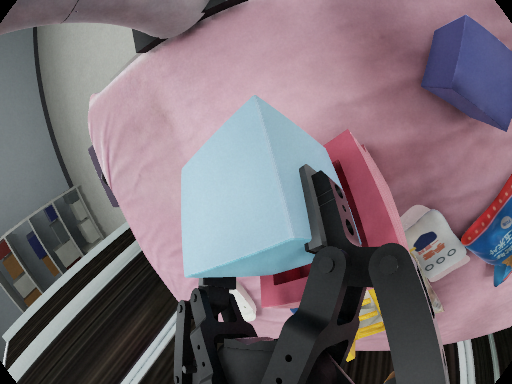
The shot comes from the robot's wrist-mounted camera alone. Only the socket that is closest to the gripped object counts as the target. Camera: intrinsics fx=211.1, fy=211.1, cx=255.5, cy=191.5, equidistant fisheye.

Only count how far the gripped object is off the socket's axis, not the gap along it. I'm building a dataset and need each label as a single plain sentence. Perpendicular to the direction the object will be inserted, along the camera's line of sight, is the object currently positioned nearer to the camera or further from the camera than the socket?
It is positioned further from the camera.

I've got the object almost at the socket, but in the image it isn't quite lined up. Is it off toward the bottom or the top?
top

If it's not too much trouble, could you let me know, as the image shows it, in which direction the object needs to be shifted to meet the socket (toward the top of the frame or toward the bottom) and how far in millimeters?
Toward the bottom of the frame, 3 mm

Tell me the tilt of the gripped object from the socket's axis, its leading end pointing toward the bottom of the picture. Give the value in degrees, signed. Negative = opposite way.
-7.2

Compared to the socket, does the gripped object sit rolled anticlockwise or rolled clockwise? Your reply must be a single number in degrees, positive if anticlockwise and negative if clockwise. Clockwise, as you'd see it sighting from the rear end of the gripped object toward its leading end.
-1.0

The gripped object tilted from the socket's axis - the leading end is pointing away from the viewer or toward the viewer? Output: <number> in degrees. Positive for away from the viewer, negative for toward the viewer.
8.5

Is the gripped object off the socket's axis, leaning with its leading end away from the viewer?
yes
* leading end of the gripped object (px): [299, 214]
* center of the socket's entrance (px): [308, 223]
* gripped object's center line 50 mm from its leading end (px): [246, 199]
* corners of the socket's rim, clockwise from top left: [267, 203], [338, 158], [370, 254], [273, 285]
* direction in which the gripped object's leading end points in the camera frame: [0.70, 0.23, 0.67]
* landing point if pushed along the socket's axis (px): [305, 217]
